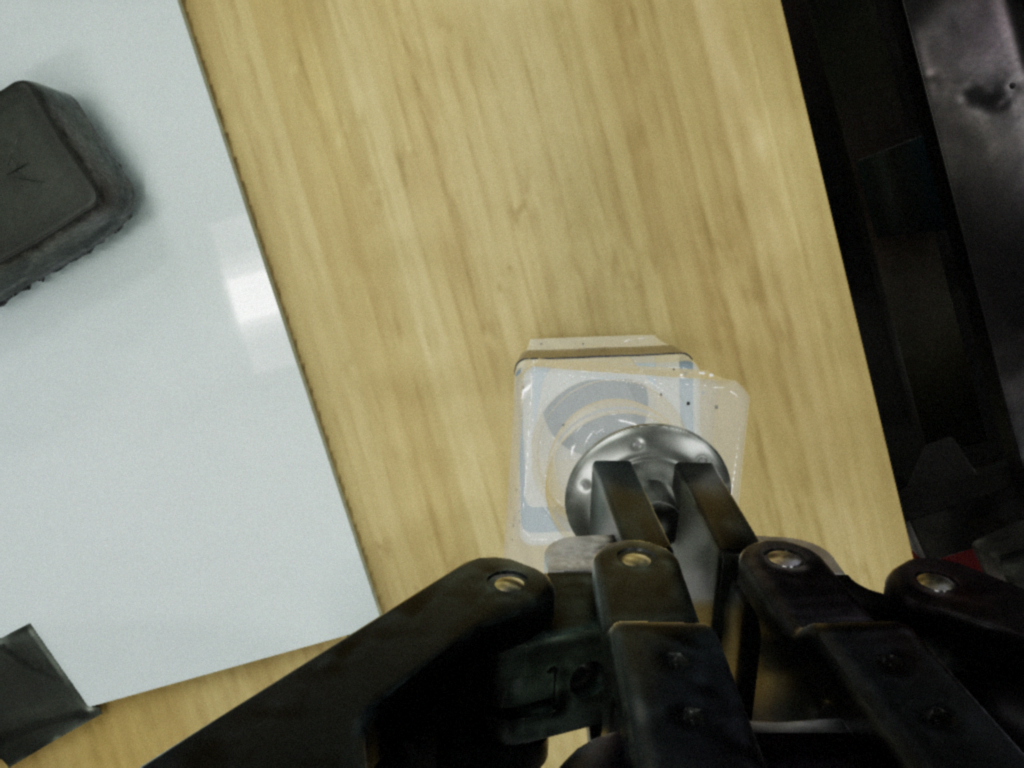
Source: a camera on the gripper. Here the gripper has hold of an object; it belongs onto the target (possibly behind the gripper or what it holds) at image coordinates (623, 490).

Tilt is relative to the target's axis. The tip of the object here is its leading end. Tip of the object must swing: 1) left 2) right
2
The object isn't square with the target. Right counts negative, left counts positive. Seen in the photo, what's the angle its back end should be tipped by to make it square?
4°
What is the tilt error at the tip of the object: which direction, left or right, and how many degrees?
Left, 4°
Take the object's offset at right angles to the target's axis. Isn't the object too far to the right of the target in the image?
Yes
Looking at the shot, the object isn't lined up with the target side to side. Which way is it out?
Right
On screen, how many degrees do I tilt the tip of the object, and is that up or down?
18°, down
